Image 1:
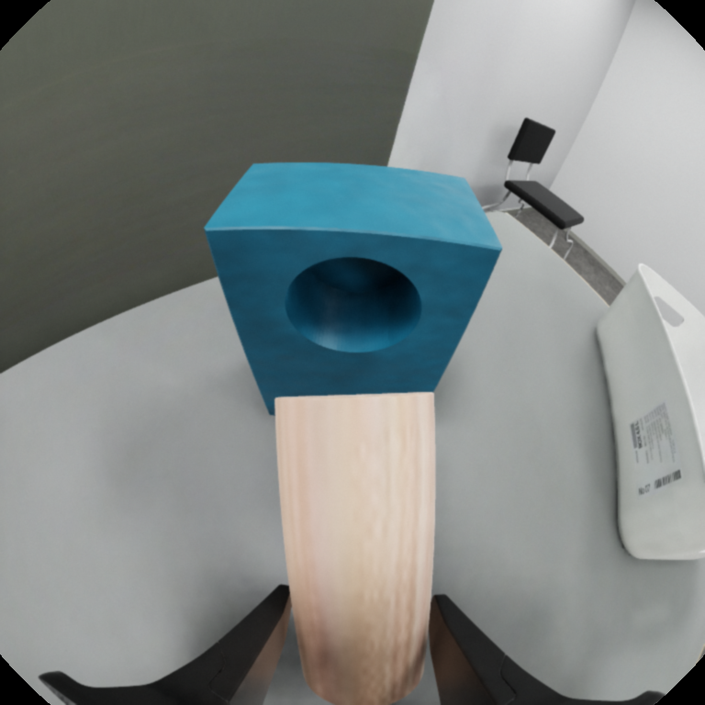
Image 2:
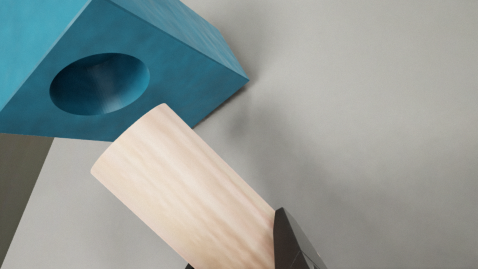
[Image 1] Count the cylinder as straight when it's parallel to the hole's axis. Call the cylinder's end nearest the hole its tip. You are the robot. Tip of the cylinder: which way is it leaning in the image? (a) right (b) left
b

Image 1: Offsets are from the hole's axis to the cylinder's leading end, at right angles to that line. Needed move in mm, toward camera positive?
1.3 mm

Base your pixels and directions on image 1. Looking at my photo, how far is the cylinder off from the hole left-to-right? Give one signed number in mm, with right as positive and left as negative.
+1.9 mm

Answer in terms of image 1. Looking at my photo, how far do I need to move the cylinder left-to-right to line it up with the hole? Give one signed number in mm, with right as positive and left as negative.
-1.9 mm

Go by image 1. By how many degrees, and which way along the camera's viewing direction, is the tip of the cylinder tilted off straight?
29° toward the camera
